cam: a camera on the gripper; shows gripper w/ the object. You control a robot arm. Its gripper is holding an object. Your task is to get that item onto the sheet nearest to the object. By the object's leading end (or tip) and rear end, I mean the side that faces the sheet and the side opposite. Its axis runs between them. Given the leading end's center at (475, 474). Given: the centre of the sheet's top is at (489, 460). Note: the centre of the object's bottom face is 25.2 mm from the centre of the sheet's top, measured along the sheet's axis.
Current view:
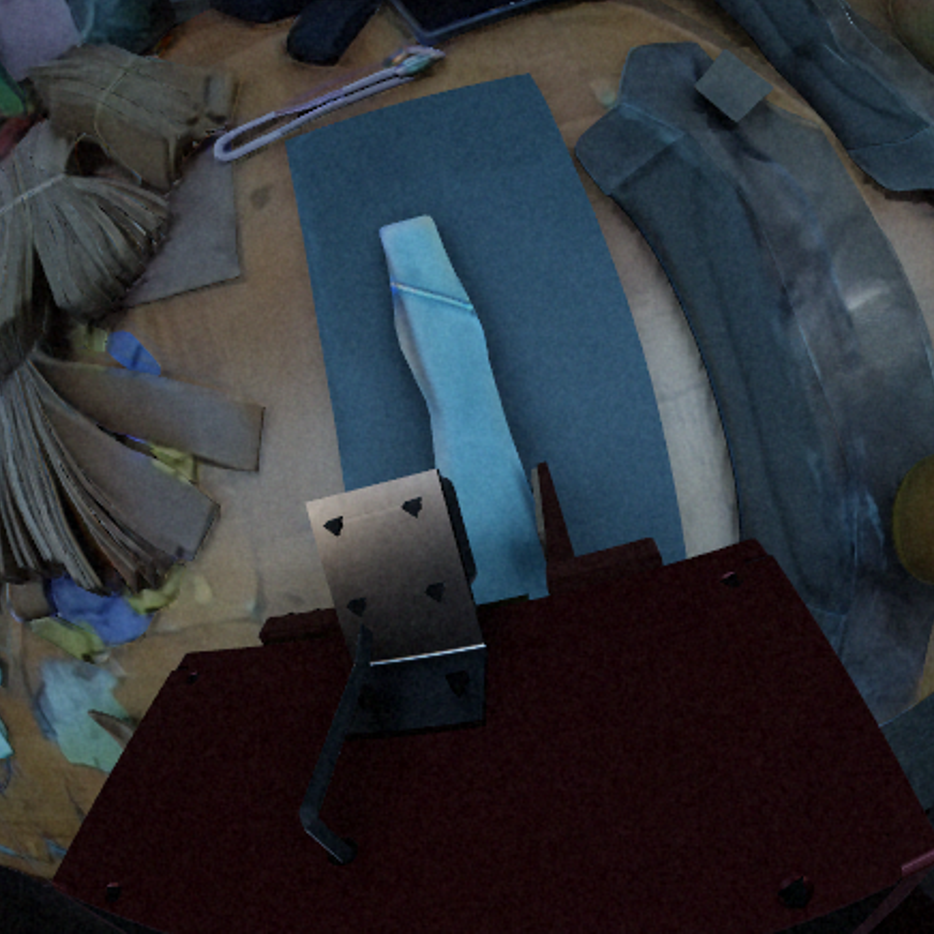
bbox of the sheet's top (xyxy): [284, 69, 724, 886]
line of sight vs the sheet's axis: 6°
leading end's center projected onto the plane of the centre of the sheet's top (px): (479, 477)
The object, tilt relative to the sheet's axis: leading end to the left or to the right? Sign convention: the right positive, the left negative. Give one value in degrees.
10
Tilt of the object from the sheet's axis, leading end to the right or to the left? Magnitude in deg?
10° right
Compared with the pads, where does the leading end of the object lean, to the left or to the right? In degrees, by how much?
Hard to tell from this view: probably between 28° left and 9° right. I'd look again from closer, or from another side.
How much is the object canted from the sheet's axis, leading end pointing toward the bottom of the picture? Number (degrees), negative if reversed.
8
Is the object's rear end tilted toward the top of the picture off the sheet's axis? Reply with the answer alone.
yes
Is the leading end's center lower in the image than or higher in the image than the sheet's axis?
lower
